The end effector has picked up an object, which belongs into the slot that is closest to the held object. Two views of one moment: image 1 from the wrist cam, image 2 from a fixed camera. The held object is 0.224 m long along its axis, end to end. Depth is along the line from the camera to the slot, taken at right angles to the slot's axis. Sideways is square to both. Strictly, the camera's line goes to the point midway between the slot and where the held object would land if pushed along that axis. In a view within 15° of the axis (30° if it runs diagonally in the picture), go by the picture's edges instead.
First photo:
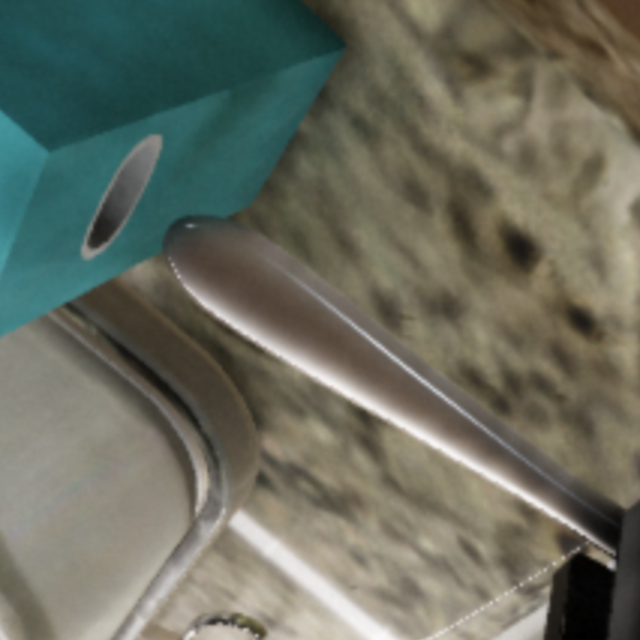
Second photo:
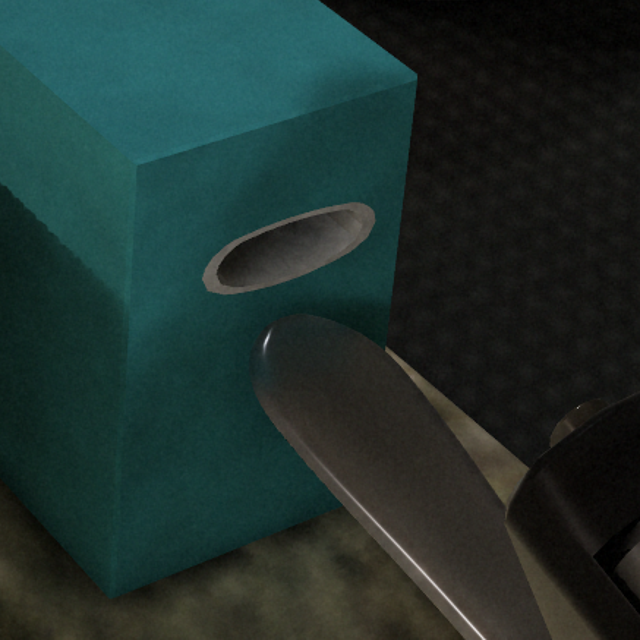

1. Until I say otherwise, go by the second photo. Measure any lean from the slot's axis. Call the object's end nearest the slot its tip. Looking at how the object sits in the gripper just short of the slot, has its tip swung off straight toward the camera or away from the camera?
Its tip has swung 8.5° toward the camera.
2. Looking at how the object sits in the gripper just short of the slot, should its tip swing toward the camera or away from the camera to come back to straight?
Its tip should swing 8.5° away from the camera.
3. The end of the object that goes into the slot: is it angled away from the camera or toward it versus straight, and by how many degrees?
Toward the camera, 8.5°
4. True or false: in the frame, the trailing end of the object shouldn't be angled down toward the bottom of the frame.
True
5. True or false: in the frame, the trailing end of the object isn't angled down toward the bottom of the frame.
False
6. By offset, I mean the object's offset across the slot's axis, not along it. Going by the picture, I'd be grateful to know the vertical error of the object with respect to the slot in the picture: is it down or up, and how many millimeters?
Down, 8 mm
